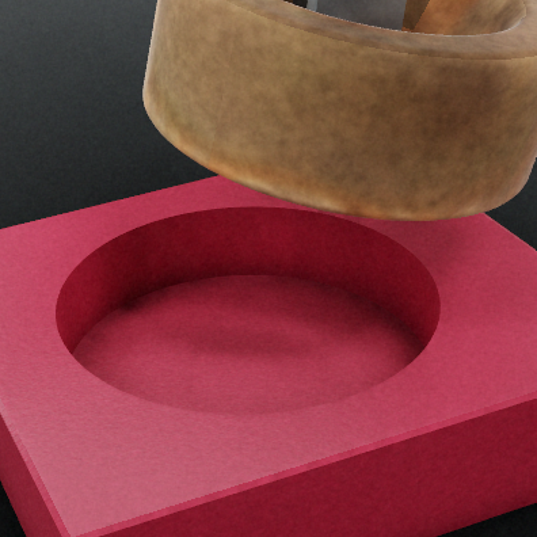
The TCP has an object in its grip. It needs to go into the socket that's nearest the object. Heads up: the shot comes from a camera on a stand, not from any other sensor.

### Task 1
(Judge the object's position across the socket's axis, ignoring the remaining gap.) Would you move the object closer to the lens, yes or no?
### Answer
Yes
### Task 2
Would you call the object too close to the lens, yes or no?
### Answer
No
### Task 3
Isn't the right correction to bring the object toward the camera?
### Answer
Yes
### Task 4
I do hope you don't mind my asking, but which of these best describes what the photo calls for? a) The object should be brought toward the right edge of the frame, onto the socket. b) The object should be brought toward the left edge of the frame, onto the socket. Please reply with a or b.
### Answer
b
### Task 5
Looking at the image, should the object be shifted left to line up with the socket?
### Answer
Yes
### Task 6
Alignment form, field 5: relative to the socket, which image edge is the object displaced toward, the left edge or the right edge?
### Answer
Right edge
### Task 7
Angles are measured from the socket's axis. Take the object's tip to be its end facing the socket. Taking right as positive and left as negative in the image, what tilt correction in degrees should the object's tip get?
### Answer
12.4°
